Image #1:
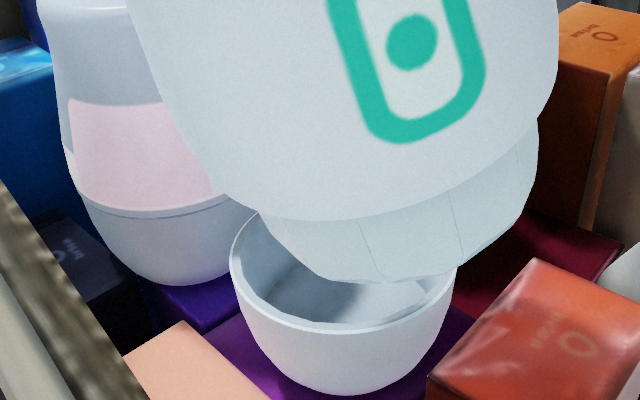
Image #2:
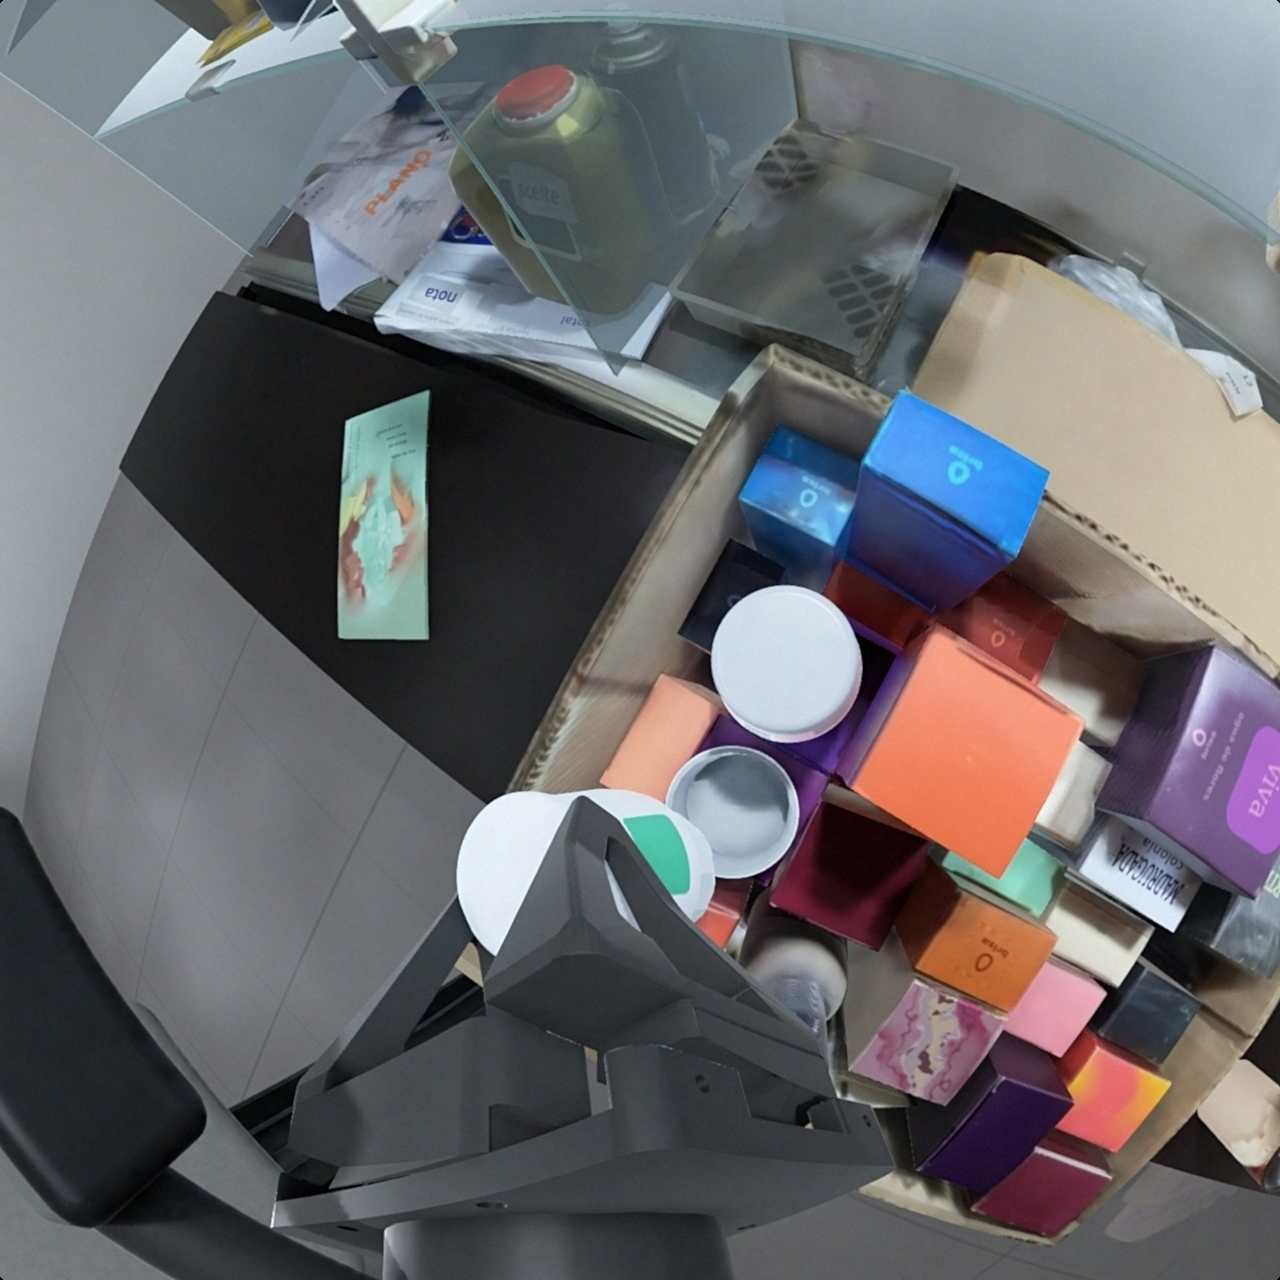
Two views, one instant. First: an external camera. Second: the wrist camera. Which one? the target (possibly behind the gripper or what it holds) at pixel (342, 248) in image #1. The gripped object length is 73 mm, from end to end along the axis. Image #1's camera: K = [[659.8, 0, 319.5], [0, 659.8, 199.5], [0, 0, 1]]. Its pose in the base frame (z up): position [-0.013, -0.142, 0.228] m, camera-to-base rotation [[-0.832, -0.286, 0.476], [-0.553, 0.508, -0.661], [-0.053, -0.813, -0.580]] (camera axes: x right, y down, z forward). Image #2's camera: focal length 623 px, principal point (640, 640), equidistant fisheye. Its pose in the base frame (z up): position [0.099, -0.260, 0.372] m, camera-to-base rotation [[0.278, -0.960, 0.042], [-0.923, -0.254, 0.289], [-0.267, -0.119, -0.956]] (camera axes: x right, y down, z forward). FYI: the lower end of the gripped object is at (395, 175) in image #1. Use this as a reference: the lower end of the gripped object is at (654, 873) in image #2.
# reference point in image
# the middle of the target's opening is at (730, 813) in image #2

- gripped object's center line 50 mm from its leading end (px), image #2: (568, 878)
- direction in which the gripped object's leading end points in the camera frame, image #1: [0.30, 0.65, 0.70]
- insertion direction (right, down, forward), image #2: [0.27, 0.12, 0.96]

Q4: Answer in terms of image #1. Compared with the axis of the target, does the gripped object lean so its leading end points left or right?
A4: right

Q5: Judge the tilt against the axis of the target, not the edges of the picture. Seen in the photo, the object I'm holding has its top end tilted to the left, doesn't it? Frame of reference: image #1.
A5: Yes

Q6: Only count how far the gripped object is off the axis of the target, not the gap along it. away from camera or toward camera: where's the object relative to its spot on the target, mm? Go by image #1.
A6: toward camera, 25 mm

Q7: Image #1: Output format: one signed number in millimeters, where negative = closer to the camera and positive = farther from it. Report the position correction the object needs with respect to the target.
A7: 25

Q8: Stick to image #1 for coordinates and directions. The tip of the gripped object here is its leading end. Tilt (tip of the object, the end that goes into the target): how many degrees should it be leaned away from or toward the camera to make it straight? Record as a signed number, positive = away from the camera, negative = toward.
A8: -12°

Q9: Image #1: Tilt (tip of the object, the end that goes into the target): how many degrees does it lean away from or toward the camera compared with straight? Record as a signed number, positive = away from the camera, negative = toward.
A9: 12°
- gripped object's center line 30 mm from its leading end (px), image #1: (348, 30)
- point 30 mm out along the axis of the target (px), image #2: (720, 826)
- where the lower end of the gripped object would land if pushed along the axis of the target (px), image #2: (677, 851)
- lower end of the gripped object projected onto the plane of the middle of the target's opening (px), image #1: (393, 326)
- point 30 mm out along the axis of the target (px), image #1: (338, 137)
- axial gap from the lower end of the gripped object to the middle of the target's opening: 37 mm

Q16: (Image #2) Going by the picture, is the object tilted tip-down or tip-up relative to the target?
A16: tip-down

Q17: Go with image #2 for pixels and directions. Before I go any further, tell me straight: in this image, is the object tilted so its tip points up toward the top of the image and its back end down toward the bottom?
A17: No

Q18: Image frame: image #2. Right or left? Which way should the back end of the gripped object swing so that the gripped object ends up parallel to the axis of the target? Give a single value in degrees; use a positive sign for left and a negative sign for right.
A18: -15

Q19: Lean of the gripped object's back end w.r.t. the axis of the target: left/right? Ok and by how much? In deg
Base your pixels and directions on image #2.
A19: left, 15°
